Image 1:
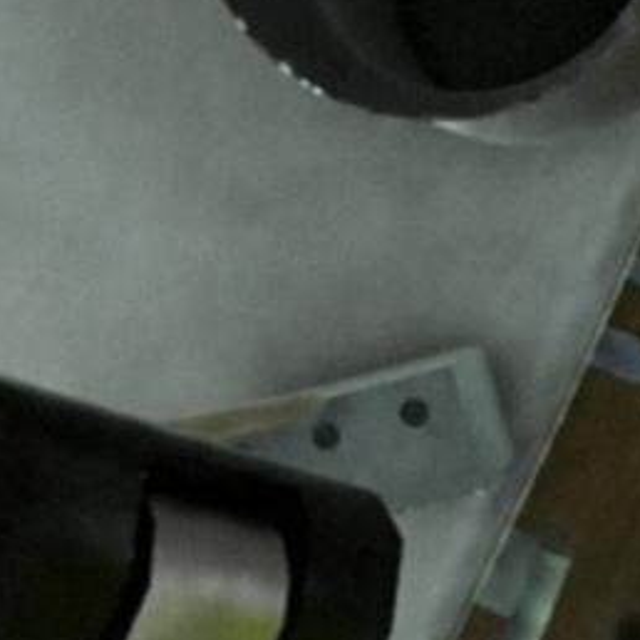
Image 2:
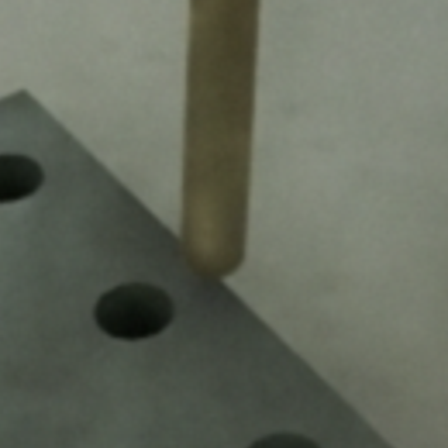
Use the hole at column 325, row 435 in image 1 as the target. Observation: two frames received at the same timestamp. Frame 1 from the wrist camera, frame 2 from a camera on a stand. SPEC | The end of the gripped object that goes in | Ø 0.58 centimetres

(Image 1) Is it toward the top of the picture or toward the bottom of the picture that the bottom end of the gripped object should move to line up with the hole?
Down
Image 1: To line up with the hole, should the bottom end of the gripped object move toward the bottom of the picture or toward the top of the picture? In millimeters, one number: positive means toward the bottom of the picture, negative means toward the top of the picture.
8
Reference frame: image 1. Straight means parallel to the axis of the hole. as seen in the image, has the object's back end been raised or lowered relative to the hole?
it's been raised.
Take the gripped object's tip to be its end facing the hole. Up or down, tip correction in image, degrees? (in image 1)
Up 4°
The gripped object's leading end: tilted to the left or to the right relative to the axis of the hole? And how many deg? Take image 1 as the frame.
Right, 5°
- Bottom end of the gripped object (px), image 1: (314, 402)
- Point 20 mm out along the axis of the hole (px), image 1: (303, 450)
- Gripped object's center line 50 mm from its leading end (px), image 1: (232, 420)
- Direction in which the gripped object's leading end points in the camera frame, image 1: [0.41, 0.10, 0.91]
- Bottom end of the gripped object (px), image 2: (212, 265)
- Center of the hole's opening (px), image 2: (134, 310)
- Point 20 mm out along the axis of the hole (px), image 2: (126, 129)
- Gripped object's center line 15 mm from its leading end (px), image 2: (219, 122)
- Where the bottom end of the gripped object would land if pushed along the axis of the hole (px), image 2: (212, 270)
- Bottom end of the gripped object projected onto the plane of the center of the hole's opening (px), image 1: (315, 401)
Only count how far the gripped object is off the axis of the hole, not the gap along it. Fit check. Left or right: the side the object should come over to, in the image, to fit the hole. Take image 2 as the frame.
Left
